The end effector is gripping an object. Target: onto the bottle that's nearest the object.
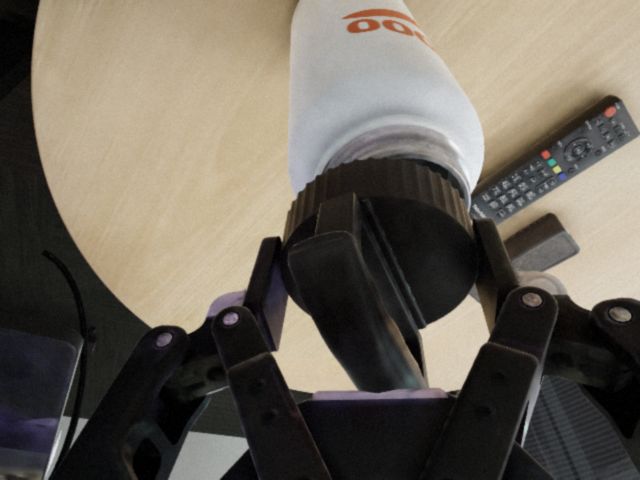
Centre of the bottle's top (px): (398, 215)
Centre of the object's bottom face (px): (375, 235)
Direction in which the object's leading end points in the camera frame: [0.06, -0.67, 0.74]
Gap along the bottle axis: 13 mm
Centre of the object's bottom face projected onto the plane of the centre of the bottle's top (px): (371, 213)
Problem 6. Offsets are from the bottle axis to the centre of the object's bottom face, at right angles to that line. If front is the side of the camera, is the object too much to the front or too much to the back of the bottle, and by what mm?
Too much to the front, 5 mm.
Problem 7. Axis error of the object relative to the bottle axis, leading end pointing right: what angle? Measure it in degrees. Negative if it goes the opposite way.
6
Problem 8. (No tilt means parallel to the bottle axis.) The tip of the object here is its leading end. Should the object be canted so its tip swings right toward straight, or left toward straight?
Left
